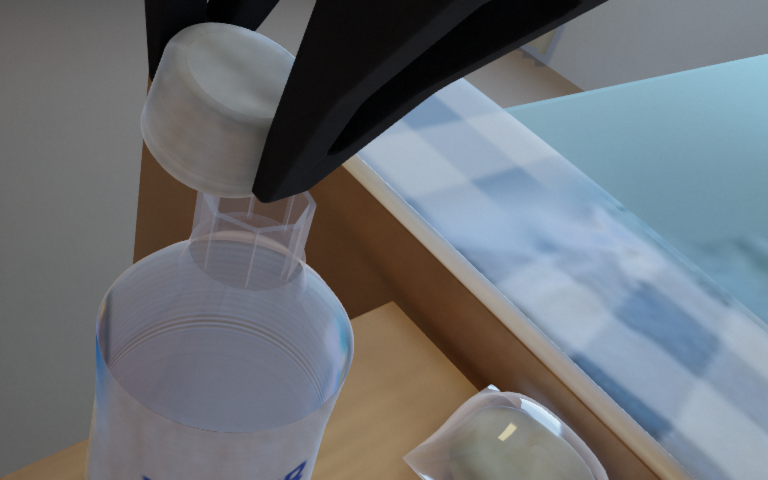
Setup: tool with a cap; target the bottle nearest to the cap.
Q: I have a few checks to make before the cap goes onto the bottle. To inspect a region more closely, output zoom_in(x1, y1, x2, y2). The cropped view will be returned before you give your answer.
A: zoom_in(0, 0, 420, 420)
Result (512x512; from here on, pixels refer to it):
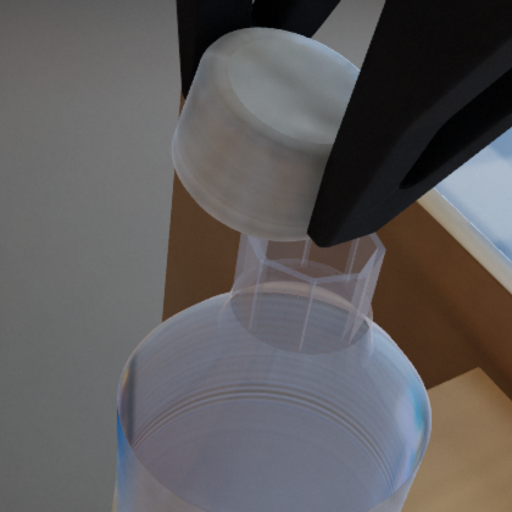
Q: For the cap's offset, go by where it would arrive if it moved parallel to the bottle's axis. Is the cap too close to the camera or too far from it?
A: Too far
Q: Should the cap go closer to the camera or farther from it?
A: Closer
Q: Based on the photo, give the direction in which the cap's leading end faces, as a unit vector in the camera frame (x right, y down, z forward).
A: [-0.46, 0.57, 0.68]
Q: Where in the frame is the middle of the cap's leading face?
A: (262,177)
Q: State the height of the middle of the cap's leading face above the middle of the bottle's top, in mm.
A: 8.5 mm
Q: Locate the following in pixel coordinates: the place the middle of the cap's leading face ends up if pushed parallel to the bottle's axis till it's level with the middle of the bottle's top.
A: (255,219)
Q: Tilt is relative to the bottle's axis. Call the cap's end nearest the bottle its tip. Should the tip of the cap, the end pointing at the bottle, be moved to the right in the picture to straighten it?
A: Yes
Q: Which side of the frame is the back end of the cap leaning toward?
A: Right
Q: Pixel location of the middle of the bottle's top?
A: (315,237)
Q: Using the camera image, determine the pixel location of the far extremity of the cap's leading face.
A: (276,125)
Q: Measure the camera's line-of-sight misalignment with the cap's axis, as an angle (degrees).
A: 47°
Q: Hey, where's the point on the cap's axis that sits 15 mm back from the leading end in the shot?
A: (291,111)
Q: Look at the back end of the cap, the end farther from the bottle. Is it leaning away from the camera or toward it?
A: Toward it
